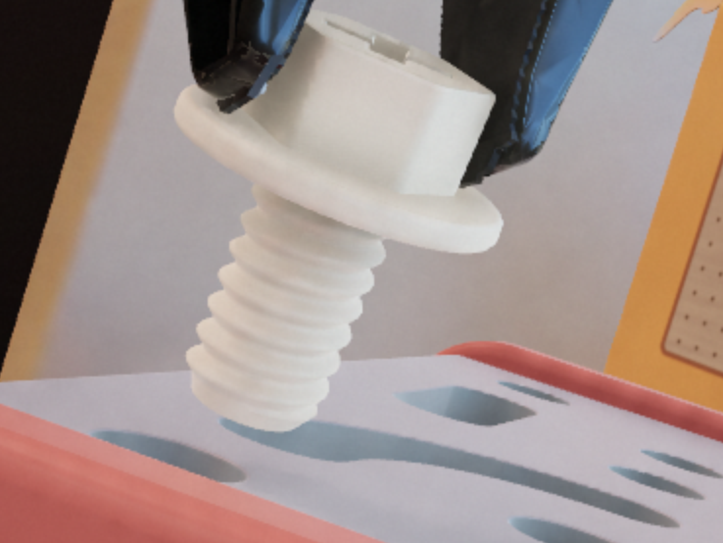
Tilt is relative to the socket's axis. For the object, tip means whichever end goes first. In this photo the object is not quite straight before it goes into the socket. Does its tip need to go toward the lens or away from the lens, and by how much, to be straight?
Toward the lens, 11°
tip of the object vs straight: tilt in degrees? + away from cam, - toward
+11°
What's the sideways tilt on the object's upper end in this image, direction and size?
Right, 4°
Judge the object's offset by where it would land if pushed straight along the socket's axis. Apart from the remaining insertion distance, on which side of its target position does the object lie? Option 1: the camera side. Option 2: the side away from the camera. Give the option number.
2
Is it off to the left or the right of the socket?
right
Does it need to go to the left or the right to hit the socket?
left
